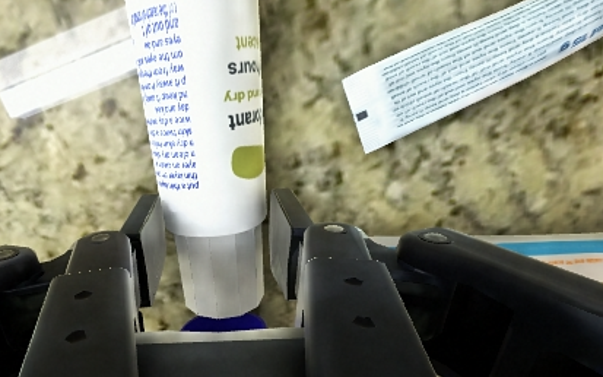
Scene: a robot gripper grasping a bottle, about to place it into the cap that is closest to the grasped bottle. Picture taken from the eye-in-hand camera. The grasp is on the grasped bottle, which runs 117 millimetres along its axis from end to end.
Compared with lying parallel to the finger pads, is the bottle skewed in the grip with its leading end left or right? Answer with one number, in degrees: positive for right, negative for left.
4
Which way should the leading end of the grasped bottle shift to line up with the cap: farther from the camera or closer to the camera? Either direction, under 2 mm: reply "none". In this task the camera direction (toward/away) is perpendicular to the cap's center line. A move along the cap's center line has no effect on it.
Closer
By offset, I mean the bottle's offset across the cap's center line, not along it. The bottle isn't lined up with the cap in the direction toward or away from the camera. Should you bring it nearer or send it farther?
Nearer
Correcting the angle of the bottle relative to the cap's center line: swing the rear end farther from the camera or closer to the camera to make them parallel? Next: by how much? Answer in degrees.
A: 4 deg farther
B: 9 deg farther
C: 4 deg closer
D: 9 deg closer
B
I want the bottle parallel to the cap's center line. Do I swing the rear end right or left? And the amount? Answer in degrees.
0 deg
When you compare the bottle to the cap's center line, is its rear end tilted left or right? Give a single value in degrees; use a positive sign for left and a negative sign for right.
0
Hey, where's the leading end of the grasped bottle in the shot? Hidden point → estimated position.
(223, 294)
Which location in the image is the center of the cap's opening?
(221, 330)
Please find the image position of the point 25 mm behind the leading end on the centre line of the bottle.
(217, 238)
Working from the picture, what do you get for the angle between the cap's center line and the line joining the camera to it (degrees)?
60
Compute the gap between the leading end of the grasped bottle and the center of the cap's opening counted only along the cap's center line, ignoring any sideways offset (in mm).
14.1
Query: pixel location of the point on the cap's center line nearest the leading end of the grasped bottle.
(218, 299)
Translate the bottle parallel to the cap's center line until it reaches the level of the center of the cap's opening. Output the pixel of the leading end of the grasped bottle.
(227, 325)
